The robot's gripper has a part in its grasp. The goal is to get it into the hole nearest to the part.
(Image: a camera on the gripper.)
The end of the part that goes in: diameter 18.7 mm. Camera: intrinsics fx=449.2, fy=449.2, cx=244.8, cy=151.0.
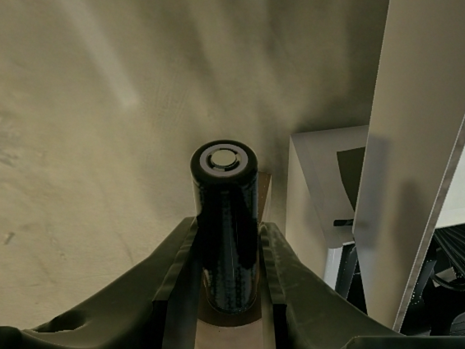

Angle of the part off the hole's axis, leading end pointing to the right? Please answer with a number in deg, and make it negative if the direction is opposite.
-1
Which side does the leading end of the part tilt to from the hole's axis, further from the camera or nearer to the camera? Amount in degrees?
1 degree nearer
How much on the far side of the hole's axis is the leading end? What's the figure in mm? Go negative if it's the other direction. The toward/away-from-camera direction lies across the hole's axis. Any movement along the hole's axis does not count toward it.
-9
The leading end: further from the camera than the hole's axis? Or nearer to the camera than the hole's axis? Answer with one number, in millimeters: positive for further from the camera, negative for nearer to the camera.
-9
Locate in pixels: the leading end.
x=231, y=292
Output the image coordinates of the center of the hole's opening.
x=230, y=274
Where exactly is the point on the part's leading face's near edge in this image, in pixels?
x=233, y=316
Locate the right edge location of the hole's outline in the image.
x=259, y=272
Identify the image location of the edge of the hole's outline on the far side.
x=229, y=251
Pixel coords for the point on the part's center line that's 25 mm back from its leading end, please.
x=229, y=250
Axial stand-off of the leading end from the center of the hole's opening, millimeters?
2 mm
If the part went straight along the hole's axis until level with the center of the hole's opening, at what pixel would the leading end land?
x=231, y=296
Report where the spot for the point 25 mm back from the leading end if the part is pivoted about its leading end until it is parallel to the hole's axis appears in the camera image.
x=228, y=252
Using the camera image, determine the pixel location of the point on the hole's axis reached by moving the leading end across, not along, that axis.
x=230, y=271
